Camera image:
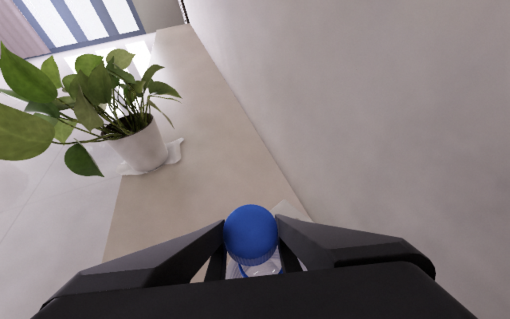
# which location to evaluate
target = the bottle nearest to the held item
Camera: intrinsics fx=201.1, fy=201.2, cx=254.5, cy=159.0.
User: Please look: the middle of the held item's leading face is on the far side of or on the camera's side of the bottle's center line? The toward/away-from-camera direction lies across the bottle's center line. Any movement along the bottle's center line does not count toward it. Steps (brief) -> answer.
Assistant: Lower end at (251, 237), bottle at (259, 249)
Gap along the axis ≈ 7.0 mm
Pushed straight on, it lands at (253, 242)
Its miss has a component of 8.9 px away from the camera
Scale that way ≈ 1.72 px/mm
Offset = 8.9 / 1.72 = 5.2 mm
Final answer: Far side
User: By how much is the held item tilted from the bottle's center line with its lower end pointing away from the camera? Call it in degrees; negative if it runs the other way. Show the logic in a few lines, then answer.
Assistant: Lower end at (251, 237)
10 mm back along its center line: (250, 230)
If it were straight, that would be at (248, 228)
The difference has a component of 2.5 px towards the camera
At about 1.76 px/mm, that's 2.5 / 1.76 = 1.4 mm
Its top leans asin(1.4 / 10) = 8° that way, so its lower end points away from the camera
Final answer: 8
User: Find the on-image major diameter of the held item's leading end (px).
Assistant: 54
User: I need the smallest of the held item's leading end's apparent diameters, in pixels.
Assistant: 52
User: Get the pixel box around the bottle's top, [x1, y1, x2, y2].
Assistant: [237, 228, 282, 274]
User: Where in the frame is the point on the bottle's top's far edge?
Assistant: (253, 229)
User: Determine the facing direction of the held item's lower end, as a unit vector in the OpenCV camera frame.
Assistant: [0.04, 0.64, 0.77]
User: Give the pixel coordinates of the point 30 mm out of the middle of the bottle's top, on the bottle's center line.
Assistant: (252, 222)
